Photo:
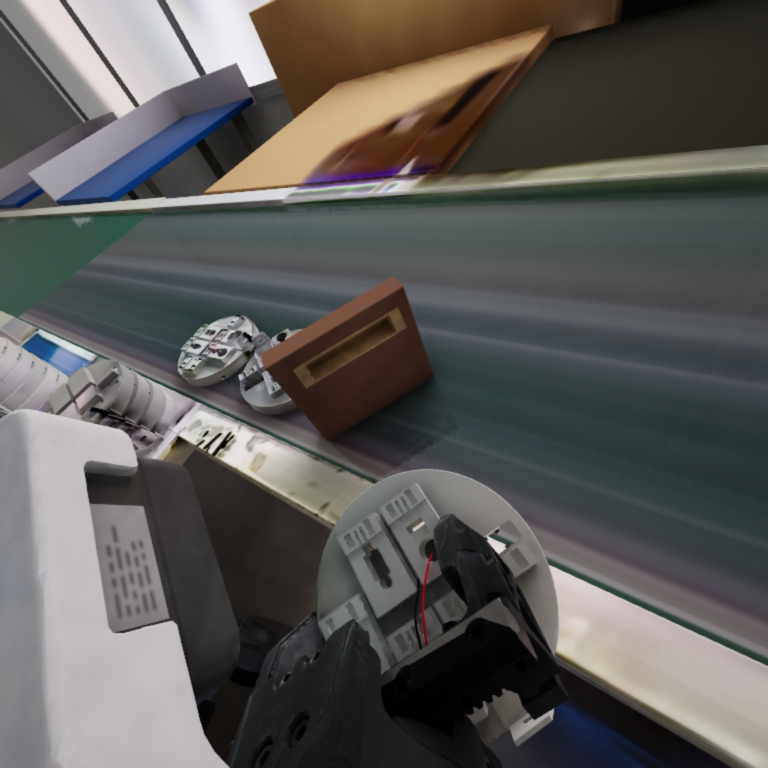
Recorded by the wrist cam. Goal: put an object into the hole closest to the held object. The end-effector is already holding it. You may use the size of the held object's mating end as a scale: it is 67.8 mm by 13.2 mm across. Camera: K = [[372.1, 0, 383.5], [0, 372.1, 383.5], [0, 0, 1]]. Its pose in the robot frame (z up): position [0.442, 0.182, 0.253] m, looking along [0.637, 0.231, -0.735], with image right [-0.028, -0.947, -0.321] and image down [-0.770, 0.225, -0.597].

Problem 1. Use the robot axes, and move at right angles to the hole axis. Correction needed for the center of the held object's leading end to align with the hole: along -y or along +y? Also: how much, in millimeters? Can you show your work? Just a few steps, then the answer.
Move right ≈ 33.1 mm, along [0.42, -0.91, -0.04]
Move farther from the camera ≈ 3.3 mm, along [-0.02, 0.04, -1.00]
y: 33.1 × -0.91 + 3.3 × 0.04 = -30.0 mm
Answer: 30.0 mm -y
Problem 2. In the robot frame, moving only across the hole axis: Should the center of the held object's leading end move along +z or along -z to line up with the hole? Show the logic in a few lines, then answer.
Move right ≈ 33.1 mm, along [0.42, -0.91, -0.04]
Move farther from the camera ≈ 3.3 mm, along [-0.02, 0.04, -1.00]
z: 33.1 × -0.04 + 3.3 × -1.0 = -4.6 mm
Answer: -z
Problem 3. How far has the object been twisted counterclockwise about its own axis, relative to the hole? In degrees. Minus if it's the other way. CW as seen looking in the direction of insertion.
6
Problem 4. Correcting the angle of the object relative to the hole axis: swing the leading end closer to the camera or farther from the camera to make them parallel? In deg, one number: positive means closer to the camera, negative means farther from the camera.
-13
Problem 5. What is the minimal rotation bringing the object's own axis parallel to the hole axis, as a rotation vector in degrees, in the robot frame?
[-5, 12, -1]
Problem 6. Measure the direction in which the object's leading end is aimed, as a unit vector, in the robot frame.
[0.87, 0.43, 0.22]
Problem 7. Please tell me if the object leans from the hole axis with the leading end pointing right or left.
left
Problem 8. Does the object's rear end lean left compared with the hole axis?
no
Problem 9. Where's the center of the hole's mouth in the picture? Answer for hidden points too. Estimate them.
(351, 348)
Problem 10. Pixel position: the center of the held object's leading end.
(371, 489)
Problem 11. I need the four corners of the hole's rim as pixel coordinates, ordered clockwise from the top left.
(303, 366), (389, 314), (396, 331), (314, 381)
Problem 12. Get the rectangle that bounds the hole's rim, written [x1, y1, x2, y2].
[303, 314, 396, 381]
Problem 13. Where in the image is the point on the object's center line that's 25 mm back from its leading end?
(396, 533)
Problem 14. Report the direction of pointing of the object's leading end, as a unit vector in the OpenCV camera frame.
[-0.50, -0.71, 0.49]
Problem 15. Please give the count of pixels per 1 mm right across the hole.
1.4
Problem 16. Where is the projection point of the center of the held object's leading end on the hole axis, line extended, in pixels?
(426, 459)
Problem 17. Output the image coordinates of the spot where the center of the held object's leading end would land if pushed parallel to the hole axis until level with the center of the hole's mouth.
(310, 367)
